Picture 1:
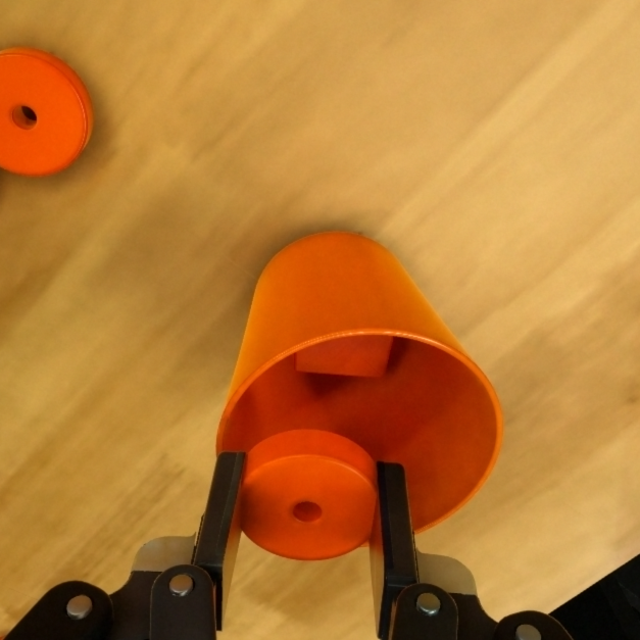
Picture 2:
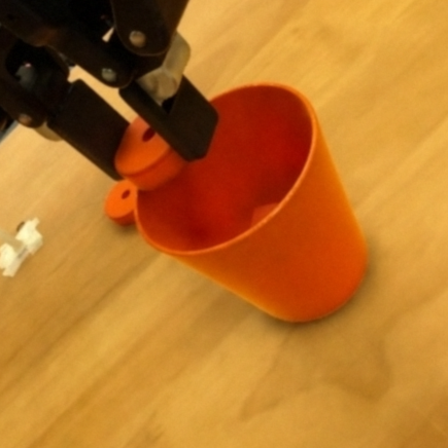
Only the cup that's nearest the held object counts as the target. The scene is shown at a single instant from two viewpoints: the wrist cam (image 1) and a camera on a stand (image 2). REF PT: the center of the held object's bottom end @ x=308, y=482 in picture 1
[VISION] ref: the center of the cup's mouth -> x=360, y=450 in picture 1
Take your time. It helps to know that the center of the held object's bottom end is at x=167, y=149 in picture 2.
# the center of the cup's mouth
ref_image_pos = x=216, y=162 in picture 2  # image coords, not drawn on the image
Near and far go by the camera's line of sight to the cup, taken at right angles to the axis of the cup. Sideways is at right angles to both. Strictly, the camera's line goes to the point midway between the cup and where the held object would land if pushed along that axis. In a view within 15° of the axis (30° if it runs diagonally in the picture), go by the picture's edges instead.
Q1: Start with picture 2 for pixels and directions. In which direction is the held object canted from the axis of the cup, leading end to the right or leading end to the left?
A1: Right
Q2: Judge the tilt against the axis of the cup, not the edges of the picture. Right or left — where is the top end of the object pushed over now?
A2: It is pushed over to the left.
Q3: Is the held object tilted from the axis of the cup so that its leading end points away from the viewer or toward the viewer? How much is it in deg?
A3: 3.6° toward
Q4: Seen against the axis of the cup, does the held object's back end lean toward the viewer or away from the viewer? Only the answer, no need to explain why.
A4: Away
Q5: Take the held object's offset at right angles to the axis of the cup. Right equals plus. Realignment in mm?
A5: 10.2 mm
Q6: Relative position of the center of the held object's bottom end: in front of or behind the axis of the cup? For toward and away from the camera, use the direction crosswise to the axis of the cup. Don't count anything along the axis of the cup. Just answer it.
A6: Behind
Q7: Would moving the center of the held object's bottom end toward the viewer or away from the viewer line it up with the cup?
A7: Toward
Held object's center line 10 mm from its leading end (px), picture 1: x=307, y=512
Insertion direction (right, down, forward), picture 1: [-0.07, -0.52, 0.85]
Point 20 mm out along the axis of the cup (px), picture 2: x=187, y=128
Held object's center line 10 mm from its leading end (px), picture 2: x=149, y=134
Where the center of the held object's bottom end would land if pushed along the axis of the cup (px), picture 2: x=185, y=168
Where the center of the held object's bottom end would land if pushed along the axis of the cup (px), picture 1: x=305, y=451
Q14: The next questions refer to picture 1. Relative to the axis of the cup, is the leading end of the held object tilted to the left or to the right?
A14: Right
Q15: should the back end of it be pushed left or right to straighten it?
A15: right
